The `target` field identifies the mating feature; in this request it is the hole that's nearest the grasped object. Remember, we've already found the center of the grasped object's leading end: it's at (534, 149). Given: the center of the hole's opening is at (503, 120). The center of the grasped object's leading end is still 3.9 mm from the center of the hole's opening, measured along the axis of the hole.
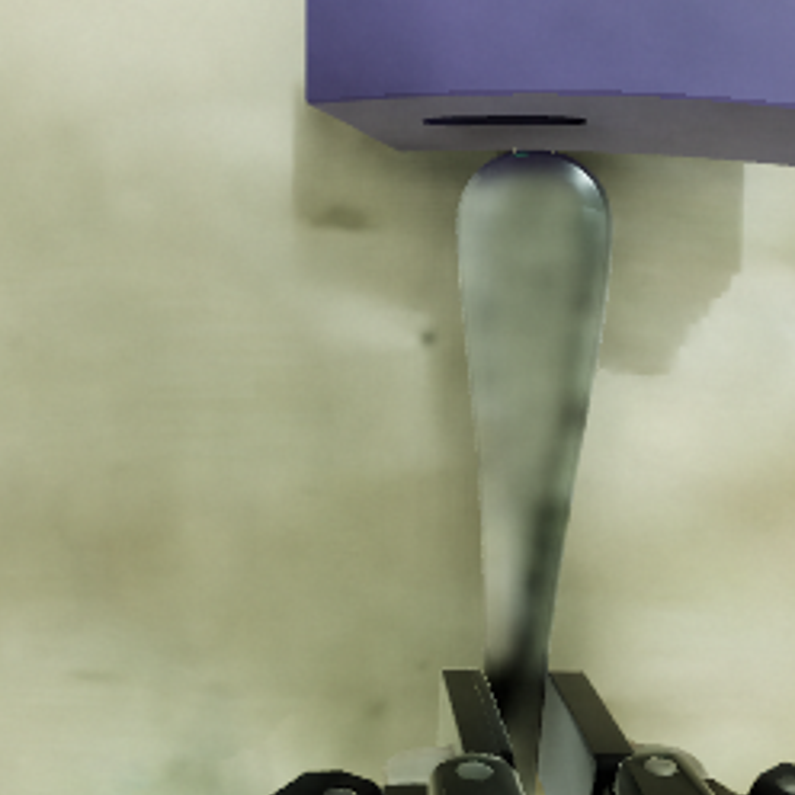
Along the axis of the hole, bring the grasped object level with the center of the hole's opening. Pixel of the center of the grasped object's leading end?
(534, 127)
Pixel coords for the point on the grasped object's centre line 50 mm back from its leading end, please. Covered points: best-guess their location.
(528, 453)
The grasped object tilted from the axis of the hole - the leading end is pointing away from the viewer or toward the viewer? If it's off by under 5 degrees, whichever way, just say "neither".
neither
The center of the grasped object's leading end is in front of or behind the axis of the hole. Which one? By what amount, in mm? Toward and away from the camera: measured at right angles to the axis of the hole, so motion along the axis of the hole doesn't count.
Hard to tell from this view: somewhere between 3 mm in front and 8 mm behind. I'd look again from closer, or from another side.
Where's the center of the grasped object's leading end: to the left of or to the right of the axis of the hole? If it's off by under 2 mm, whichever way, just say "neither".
Right
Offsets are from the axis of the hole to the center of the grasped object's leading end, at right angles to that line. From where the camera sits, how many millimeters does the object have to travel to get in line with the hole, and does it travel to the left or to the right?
5 mm, to the left
